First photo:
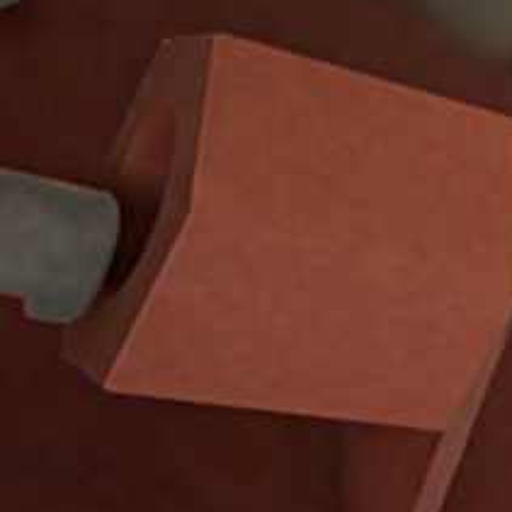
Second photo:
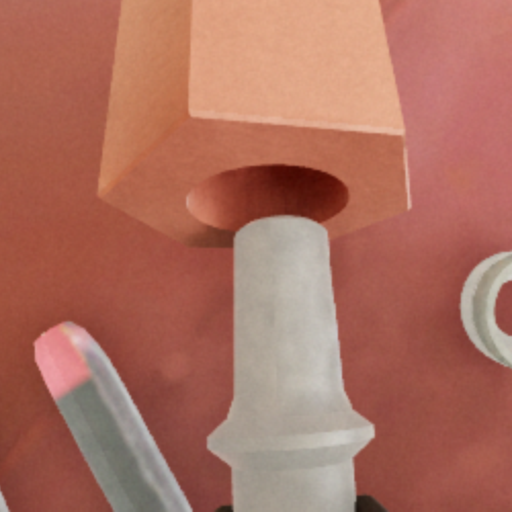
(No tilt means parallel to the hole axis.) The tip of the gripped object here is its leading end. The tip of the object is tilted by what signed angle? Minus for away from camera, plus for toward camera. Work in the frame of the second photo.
-2°
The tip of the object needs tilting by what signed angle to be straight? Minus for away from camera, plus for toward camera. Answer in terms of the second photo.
+2°
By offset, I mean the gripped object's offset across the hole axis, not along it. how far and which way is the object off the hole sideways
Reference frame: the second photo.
1.6 mm right
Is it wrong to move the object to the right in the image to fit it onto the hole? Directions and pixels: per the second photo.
Yes
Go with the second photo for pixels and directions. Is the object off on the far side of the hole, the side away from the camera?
Yes
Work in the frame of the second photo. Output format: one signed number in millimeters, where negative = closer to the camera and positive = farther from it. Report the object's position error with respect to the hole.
10.5
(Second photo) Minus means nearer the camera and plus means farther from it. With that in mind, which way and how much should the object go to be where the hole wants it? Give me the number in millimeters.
-10.5 mm
